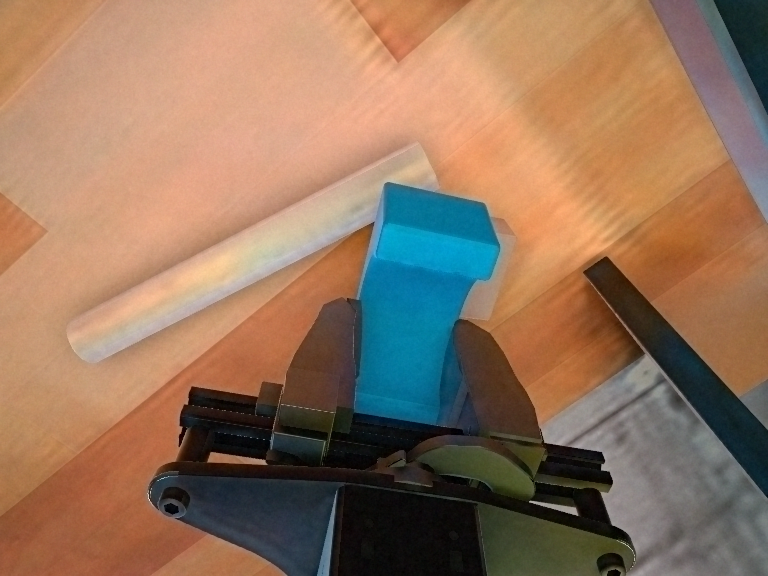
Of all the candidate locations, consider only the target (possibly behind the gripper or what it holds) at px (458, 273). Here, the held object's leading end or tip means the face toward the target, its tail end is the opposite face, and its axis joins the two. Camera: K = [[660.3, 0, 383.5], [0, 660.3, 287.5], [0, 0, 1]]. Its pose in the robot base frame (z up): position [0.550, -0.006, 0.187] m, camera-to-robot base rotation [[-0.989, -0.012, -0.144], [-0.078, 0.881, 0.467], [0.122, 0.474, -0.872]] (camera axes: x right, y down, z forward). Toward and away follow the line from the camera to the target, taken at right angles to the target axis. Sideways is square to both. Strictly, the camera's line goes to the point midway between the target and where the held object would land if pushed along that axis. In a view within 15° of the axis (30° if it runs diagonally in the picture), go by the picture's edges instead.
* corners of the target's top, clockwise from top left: (423, 220), (518, 235), (490, 321), (400, 310)
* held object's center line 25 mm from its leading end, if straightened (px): (424, 330)
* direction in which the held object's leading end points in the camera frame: [0.01, -0.48, 0.88]
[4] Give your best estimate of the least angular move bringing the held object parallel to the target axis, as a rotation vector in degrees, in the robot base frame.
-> [1, -7, 0]
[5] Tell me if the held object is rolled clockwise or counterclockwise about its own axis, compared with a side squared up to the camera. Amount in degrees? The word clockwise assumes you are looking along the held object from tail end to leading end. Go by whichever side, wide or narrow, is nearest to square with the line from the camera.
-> clockwise, 17 degrees
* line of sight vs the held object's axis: 28 degrees
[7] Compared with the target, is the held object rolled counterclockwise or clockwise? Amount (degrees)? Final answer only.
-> clockwise, 1 degree
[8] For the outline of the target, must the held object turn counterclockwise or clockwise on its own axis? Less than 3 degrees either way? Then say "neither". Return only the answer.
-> neither
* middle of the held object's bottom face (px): (409, 285)
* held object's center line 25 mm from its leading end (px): (412, 330)
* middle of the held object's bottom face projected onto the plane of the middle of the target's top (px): (408, 280)
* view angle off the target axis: 30 degrees
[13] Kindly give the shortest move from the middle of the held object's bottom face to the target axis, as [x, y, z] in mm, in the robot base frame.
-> [-15.2, -2.5, 0.0]
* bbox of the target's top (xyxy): [400, 220, 518, 321]
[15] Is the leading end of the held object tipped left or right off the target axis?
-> right
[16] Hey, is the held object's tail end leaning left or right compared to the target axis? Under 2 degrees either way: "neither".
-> left
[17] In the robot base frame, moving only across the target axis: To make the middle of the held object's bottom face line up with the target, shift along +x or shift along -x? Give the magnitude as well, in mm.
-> -x, 15.2 mm
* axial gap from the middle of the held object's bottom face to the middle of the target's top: 3.1 mm
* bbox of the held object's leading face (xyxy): [342, 179, 486, 375]
